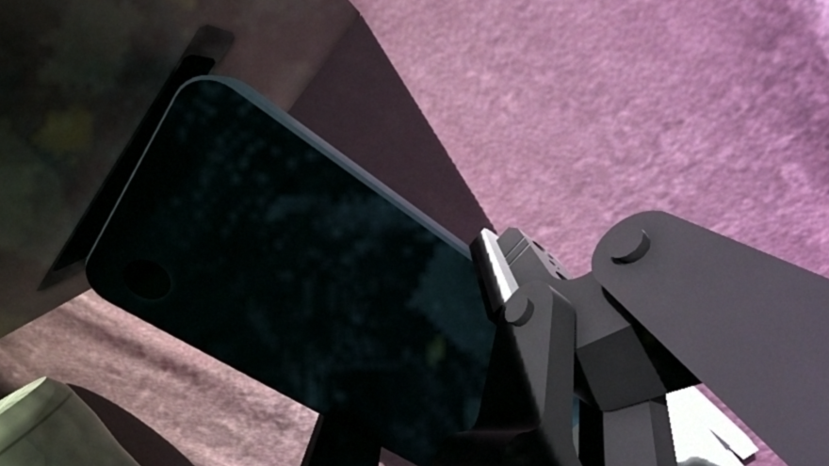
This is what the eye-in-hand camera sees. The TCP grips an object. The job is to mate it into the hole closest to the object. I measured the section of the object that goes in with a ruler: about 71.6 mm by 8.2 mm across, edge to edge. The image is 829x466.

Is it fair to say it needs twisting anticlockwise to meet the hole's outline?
Yes

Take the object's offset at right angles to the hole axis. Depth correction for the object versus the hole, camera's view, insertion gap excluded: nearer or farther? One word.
farther

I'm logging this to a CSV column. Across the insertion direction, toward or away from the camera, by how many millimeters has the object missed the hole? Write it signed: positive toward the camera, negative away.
2.1

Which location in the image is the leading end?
(137, 178)

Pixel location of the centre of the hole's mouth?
(129, 171)

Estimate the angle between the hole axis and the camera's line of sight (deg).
66

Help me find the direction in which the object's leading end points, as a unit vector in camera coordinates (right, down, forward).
[-0.79, -0.58, -0.20]

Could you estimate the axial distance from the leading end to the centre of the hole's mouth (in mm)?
3.2

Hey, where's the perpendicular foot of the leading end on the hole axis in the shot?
(140, 180)

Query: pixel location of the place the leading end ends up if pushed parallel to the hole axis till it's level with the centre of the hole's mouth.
(126, 169)
